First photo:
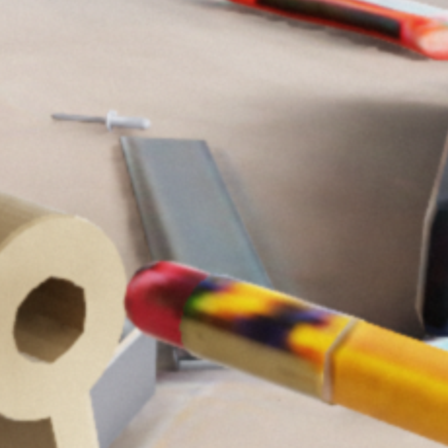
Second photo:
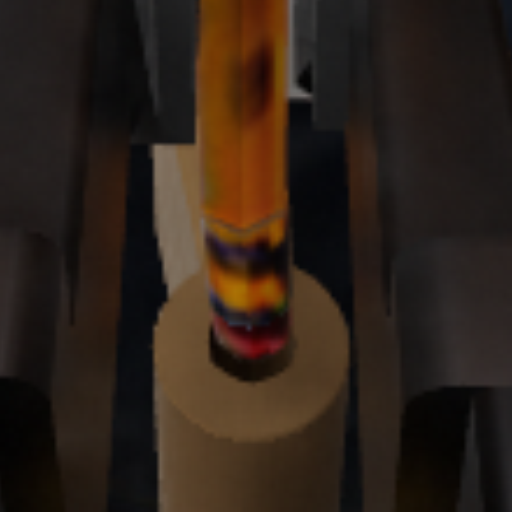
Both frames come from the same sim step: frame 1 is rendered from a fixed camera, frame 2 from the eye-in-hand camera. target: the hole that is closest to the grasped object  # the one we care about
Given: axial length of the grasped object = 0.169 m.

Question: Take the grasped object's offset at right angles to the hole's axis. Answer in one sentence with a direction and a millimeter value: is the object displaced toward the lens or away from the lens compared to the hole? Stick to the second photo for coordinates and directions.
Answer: It is displaced 6.3 mm toward the lens.
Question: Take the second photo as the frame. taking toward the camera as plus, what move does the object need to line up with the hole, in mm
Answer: -6.3 mm
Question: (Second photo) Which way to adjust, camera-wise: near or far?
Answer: Far.
